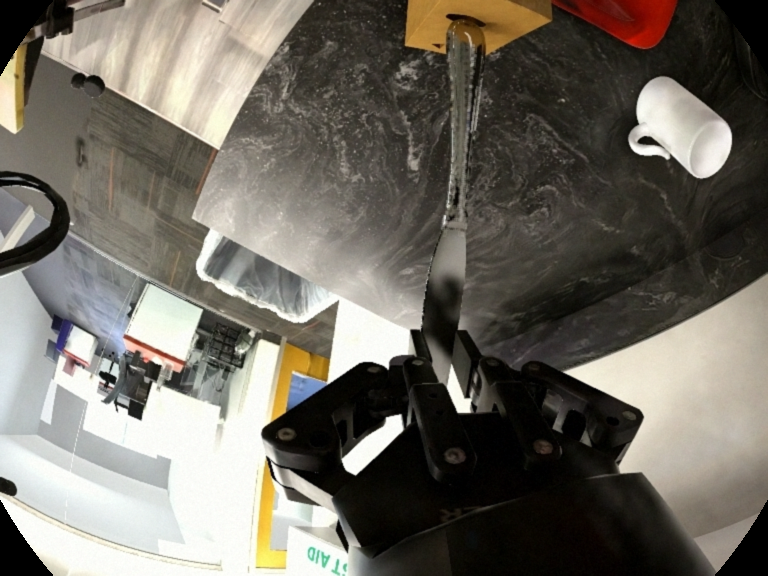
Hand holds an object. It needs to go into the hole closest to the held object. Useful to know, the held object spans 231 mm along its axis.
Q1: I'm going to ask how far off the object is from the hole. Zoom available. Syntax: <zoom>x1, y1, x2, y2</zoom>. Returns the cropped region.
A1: <zoom>390, 0, 550, 160</zoom>
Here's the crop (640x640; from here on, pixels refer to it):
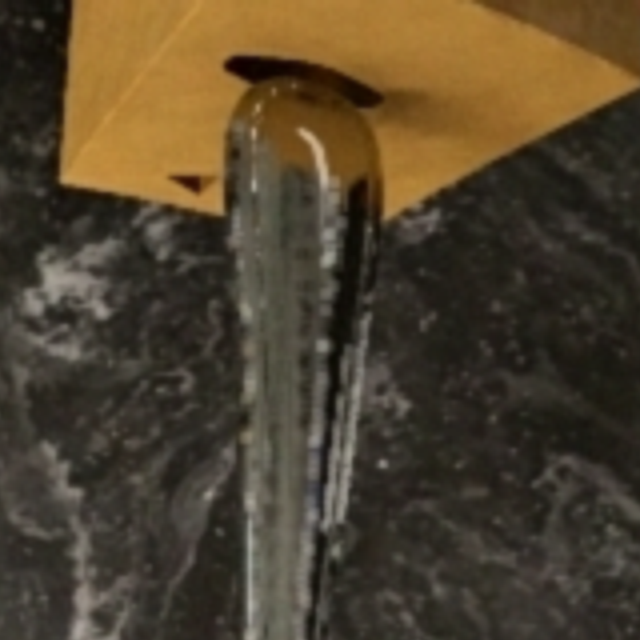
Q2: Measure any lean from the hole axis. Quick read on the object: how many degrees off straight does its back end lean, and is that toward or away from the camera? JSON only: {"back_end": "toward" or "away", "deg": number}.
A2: {"back_end": "toward", "deg": 5}
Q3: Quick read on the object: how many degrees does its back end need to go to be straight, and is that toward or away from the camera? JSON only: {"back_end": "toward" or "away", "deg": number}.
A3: {"back_end": "away", "deg": 5}
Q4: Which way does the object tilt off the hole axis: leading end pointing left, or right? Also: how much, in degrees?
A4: Left, 1°
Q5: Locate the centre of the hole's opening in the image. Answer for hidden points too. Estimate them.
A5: (304, 81)
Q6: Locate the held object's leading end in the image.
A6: (305, 84)
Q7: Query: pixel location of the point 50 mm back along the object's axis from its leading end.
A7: (298, 395)
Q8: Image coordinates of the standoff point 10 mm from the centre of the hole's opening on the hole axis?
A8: (302, 139)
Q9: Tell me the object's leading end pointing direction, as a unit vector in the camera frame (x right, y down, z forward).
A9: [0.07, -0.96, -0.29]
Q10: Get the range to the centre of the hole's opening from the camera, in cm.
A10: 18.7 cm
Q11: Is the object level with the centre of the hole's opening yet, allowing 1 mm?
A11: Yes
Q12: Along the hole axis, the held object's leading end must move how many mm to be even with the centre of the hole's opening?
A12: 0.6 mm
